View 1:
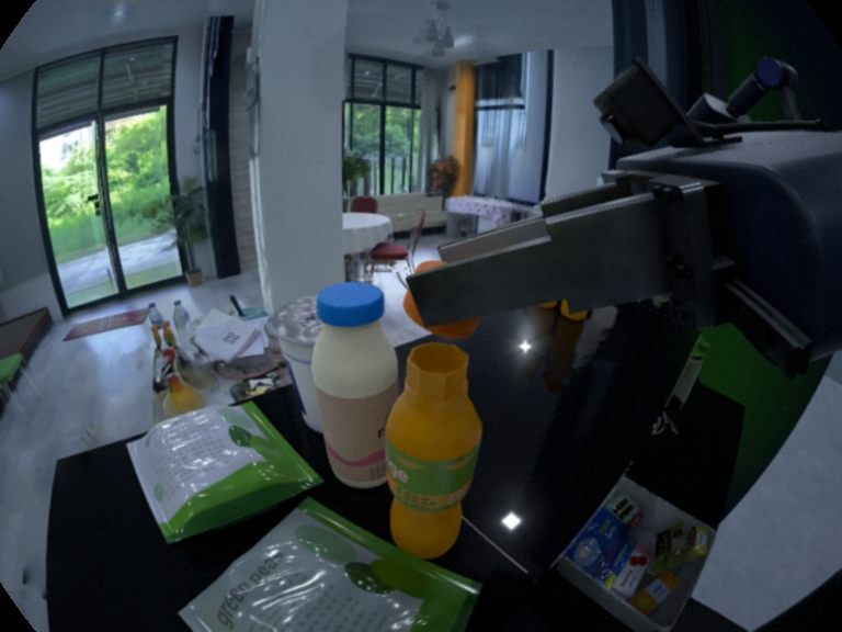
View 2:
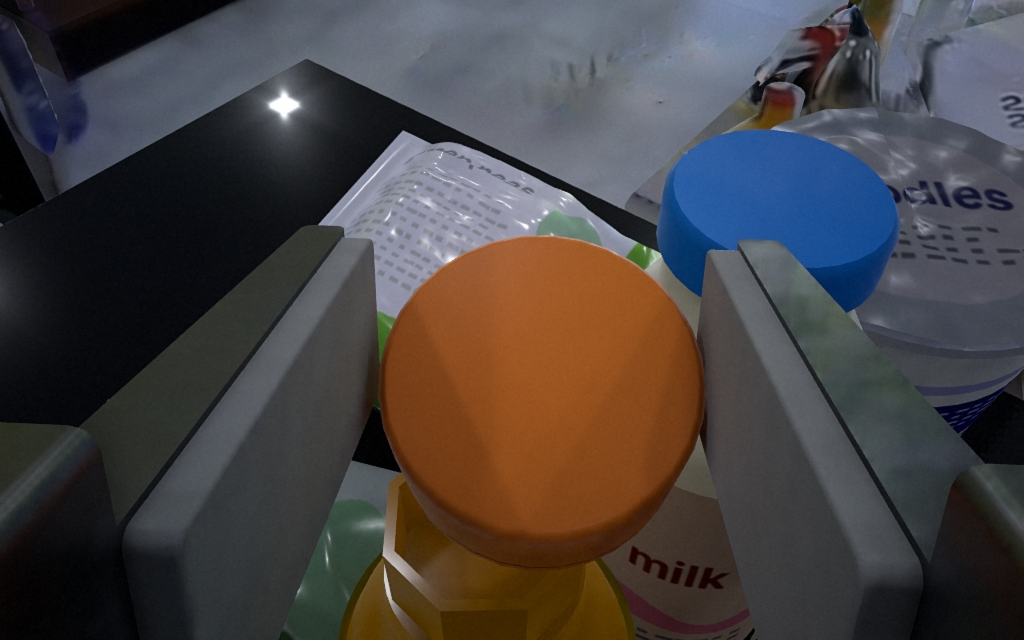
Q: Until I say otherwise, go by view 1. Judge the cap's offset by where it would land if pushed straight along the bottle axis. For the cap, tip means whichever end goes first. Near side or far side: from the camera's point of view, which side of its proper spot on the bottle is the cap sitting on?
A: Far side

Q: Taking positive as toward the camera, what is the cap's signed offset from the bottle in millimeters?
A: -6.9 mm

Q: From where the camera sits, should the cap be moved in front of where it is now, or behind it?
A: in front

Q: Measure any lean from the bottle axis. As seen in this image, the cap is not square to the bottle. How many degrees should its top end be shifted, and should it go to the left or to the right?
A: 19 degrees, to the left

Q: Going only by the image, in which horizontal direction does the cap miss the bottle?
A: Leftward

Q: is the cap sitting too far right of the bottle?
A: no

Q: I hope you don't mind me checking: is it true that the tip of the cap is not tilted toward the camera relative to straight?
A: Yes

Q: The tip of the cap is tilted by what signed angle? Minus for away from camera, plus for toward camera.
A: -5°
